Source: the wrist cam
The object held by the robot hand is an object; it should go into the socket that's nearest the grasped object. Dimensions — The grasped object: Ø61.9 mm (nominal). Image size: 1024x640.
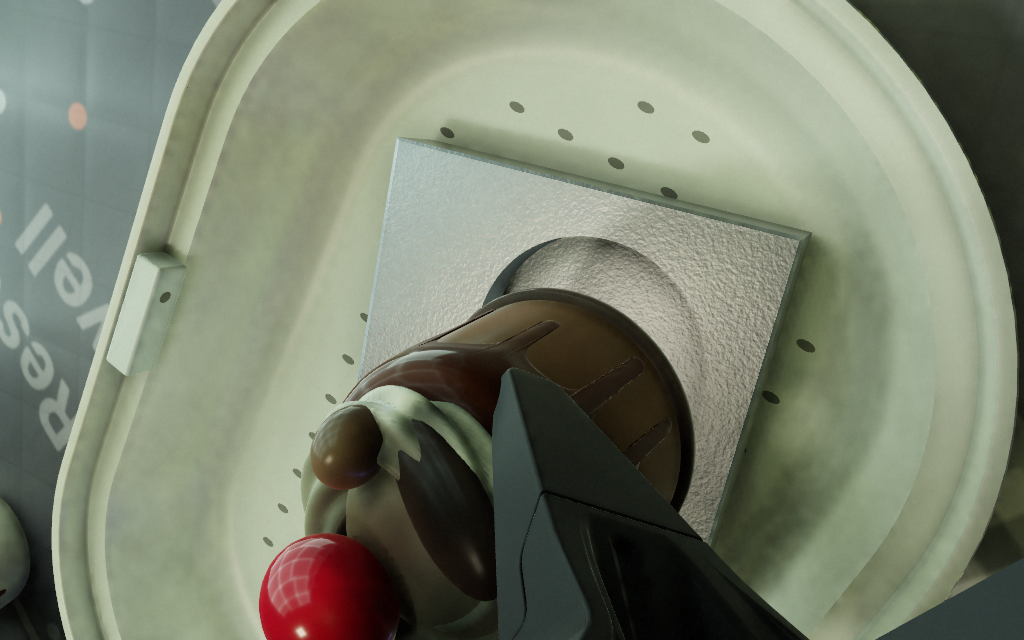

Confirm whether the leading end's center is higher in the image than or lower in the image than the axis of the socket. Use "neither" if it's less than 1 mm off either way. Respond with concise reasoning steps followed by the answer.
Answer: Leading end at x=560, y=425, socket at x=583, y=358
Gap along the axis ≈ 34.6 mm
Pushed straight in, it lands at x=609, y=388
Its miss has a component of 26.6 px down in the image
Scale that way ≈ 3.75 px/mm
Offset = 26.6 / 3.75 = 7.1 mm
Answer: Lower
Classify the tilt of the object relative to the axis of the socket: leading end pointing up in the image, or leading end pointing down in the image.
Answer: Up
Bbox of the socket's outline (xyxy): [474, 236, 705, 476]
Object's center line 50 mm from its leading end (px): x=422, y=521
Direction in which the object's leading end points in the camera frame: [0.51, -0.21, 0.83]
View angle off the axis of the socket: 23 degrees
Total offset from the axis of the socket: 10.1 mm
